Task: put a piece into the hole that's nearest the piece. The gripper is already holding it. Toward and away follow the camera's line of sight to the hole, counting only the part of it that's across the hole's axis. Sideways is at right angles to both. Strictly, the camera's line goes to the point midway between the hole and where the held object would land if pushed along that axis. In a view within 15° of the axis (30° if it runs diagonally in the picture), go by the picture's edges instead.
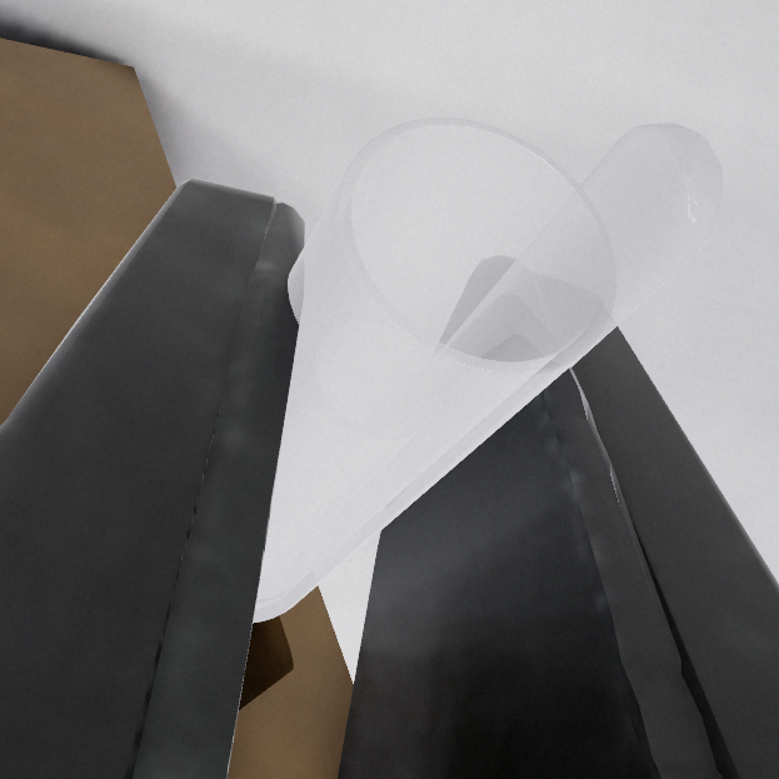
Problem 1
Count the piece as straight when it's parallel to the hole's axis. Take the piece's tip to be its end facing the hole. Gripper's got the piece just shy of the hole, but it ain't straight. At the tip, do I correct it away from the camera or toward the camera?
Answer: Toward
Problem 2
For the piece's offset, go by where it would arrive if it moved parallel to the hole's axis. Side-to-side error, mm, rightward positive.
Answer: -2 mm
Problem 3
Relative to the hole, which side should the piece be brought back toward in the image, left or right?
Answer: Right
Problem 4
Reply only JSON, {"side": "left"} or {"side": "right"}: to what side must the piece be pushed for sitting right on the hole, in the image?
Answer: {"side": "right"}
